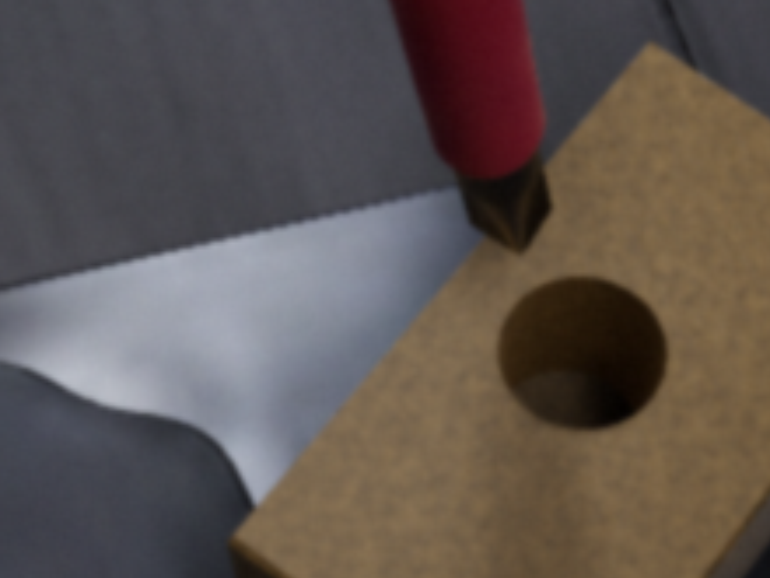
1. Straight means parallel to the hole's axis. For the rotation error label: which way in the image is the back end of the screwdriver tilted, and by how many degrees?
Left, 10.1°

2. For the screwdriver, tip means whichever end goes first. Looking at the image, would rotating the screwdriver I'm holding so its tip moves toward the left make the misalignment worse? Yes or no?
No

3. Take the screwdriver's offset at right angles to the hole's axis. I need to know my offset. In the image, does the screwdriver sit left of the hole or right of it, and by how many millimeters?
Left of it, 5.7 mm

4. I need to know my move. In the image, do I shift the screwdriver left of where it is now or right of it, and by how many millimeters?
Right of it, 5.7 mm

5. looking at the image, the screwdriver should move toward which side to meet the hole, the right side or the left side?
the right side

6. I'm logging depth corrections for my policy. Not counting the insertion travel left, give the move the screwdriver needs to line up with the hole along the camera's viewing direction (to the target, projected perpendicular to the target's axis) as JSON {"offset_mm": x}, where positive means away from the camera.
{"offset_mm": -5.0}

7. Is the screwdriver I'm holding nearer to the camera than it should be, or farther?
It's farther than it should be.

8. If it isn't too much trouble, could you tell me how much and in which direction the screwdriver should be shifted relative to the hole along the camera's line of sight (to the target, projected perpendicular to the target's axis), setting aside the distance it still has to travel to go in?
5.0 mm toward the camera
